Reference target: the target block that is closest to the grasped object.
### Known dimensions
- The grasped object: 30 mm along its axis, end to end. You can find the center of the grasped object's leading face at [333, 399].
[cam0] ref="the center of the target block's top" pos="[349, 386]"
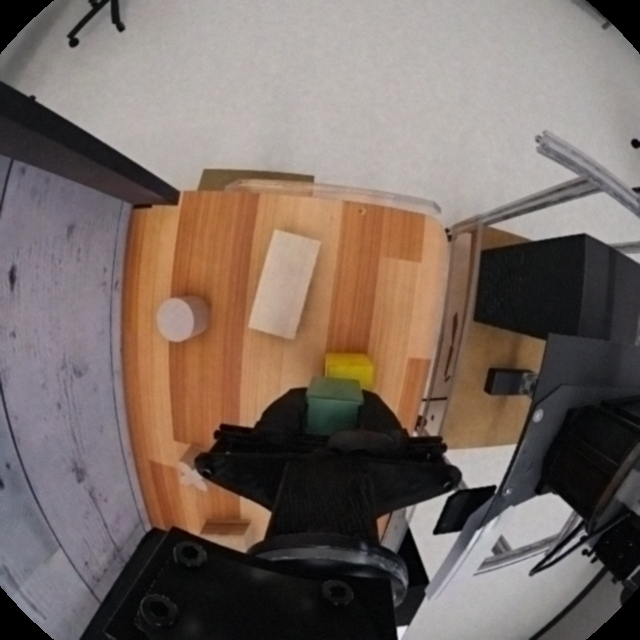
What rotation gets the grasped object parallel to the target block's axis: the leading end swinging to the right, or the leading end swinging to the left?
left
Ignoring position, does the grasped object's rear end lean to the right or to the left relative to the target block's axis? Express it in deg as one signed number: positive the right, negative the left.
-4.8
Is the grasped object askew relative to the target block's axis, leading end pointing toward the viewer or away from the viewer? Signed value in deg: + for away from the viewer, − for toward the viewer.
-0.1
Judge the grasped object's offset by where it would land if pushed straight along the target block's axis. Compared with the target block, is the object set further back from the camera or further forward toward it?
Further back
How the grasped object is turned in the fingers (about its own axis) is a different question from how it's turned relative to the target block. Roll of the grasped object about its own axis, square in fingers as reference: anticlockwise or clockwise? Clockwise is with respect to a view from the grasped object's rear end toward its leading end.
clockwise
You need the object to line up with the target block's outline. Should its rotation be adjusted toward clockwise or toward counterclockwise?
It should be adjusted toward counterclockwise.
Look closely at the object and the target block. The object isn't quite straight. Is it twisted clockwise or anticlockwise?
clockwise
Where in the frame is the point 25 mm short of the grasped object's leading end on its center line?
[332, 419]
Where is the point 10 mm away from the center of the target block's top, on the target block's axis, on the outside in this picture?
[351, 392]
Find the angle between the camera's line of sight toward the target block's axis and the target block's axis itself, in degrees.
21.4°
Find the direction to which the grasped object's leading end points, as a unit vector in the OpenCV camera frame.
[0.07, -0.14, 0.99]
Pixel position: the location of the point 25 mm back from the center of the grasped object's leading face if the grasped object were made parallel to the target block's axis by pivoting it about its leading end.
[336, 418]
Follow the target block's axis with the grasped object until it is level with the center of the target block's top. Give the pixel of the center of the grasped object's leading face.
[332, 392]
